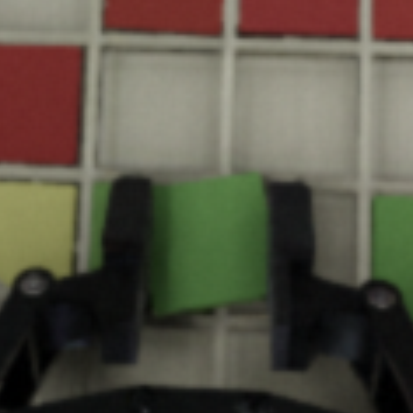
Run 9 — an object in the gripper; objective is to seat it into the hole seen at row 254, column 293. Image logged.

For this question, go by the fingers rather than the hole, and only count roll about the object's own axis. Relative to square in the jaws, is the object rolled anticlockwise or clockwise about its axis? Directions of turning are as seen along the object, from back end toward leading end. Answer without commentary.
Anticlockwise

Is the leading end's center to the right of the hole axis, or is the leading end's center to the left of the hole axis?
Left

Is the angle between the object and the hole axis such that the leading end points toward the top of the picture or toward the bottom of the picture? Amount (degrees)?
Unclear from this view: somewhere between 21.0° up and 24.0° down. I'd look again from closer, or from another side.

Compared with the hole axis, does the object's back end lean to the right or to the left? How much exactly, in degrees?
Can't tell exactly from this view: probably between 7.0° left and 38.0° right. A closer look or another angle would help.

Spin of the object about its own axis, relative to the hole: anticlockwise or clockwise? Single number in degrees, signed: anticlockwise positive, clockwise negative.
11.4

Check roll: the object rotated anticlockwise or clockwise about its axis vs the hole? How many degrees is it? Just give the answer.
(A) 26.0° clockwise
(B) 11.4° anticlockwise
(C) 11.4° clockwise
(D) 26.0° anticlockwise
B
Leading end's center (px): (208, 245)
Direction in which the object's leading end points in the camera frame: [0.05, 0.44, 0.90]
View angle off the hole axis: 5.4°
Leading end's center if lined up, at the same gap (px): (295, 255)
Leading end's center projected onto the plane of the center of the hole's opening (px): (208, 244)
